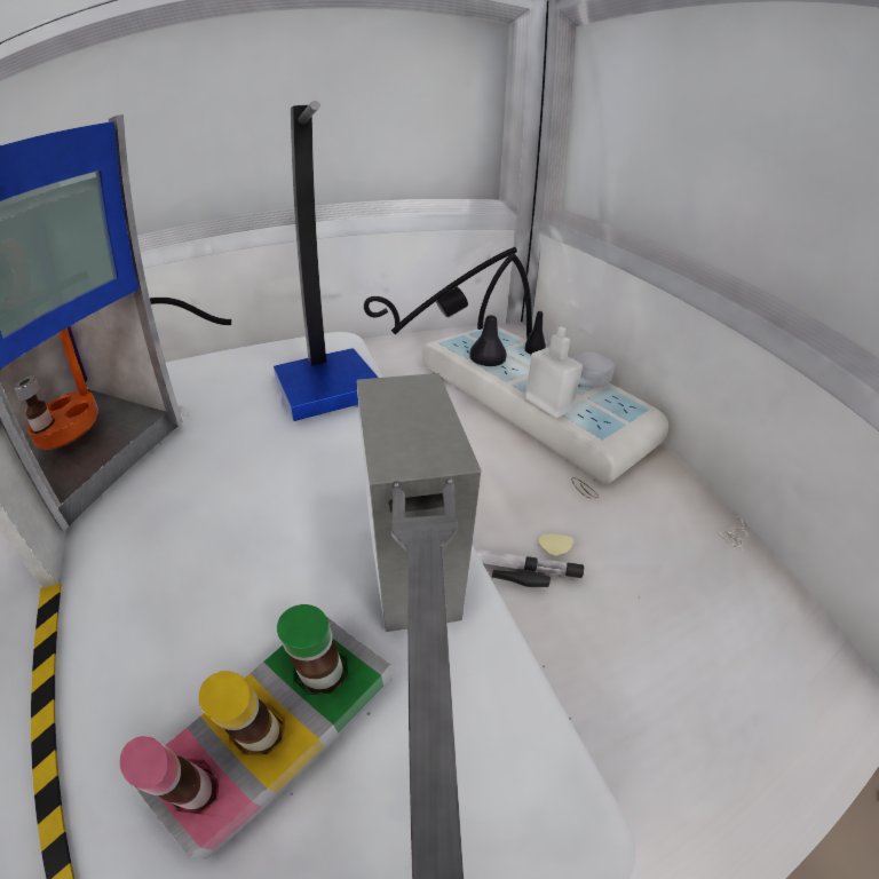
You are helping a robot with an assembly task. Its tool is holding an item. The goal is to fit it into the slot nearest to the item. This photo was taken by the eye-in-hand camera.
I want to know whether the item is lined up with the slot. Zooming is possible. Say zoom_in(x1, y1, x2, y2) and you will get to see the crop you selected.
zoom_in(290, 390, 550, 650)
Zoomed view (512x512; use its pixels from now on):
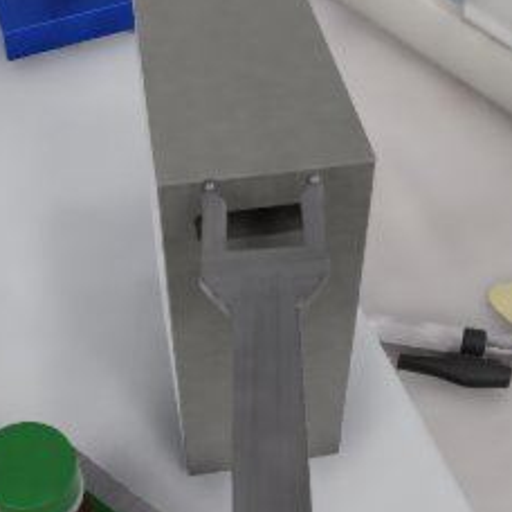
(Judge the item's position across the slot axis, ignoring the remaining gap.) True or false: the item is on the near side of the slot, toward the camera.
True
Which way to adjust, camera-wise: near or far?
Far.
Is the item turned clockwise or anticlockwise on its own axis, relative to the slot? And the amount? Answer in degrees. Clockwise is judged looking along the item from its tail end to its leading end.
Anticlockwise, 5°
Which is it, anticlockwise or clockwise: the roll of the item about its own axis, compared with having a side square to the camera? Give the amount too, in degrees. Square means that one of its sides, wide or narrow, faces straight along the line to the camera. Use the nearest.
Anticlockwise, 3°
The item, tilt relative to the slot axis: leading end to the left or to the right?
Right
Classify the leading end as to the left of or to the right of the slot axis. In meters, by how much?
Right, 0.002 m
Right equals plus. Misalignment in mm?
2 mm
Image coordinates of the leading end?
(262, 179)
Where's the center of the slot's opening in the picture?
(255, 222)
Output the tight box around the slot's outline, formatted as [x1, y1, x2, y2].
[193, 202, 317, 240]
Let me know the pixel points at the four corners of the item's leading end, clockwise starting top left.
(200, 173), (322, 164), (323, 184), (203, 192)
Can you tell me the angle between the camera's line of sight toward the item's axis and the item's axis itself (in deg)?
42°
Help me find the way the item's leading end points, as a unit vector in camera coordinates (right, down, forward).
[-0.04, -0.60, 0.80]
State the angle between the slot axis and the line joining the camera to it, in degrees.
46°
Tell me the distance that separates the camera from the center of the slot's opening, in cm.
13.3 cm
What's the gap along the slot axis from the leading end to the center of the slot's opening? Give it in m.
0.002 m
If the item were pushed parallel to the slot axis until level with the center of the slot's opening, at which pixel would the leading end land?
(259, 167)
